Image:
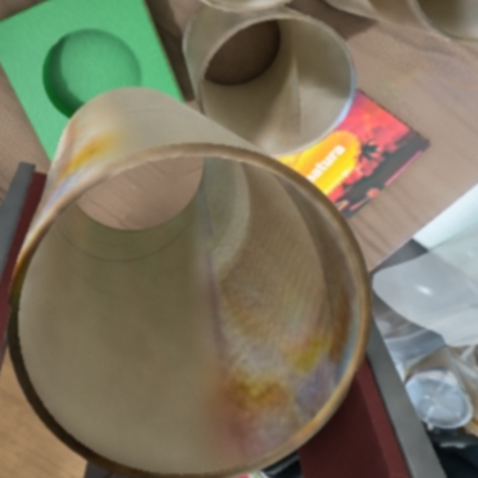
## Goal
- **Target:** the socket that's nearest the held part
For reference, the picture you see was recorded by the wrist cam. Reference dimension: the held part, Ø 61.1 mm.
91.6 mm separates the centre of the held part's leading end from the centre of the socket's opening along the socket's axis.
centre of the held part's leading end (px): (133, 162)
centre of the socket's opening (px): (91, 78)
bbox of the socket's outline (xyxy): [42, 28, 141, 124]
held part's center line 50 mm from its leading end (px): (151, 212)
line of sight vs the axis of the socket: 19 degrees
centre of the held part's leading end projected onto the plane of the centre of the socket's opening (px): (141, 91)
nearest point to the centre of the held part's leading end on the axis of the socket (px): (55, 142)
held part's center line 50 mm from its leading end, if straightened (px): (123, 246)
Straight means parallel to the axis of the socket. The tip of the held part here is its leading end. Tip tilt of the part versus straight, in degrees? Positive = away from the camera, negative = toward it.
+14°
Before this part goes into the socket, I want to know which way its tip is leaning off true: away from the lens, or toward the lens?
Away from the lens
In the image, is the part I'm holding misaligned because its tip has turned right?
No
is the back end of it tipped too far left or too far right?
right
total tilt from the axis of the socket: 15 degrees
